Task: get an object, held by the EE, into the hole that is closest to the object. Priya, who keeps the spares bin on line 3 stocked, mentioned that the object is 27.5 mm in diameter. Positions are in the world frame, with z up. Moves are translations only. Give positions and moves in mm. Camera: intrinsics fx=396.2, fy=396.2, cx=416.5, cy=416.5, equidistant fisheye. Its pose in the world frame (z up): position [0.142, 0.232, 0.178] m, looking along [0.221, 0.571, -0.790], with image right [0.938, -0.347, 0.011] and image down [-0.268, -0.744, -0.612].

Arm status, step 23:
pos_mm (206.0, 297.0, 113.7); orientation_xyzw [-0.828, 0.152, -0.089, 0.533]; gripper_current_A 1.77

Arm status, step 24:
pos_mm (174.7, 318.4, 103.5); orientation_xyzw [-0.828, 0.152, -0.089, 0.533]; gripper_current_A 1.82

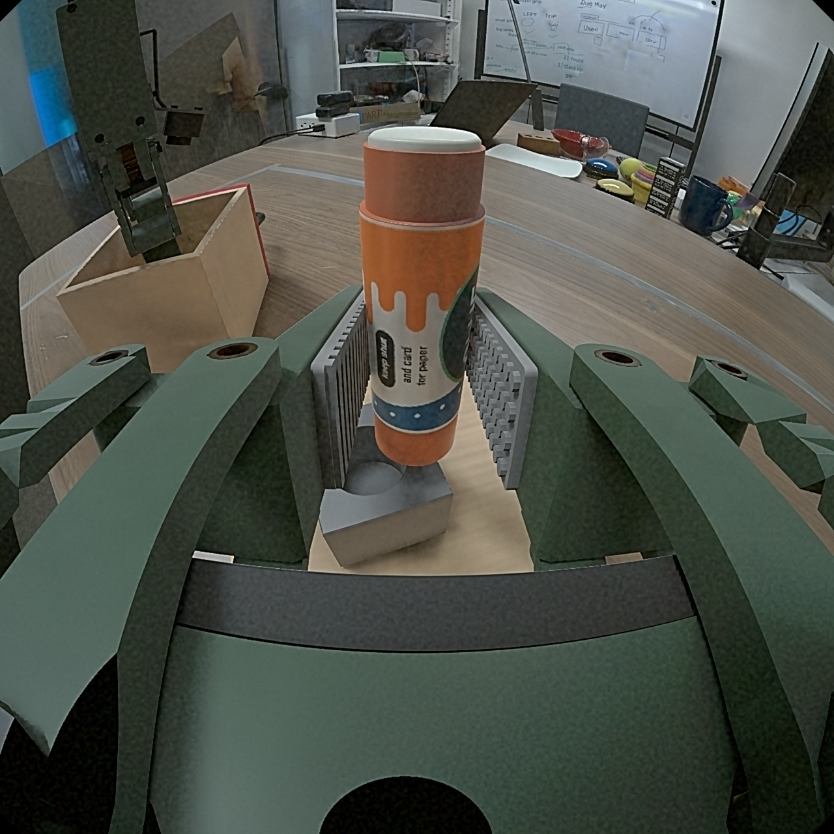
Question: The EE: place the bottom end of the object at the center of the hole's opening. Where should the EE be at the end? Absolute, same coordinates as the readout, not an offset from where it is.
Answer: (157.3, 323.3, 89.3)
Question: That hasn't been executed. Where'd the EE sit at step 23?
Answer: (206.0, 297.0, 113.7)
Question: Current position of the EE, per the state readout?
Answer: (174.7, 318.4, 103.5)
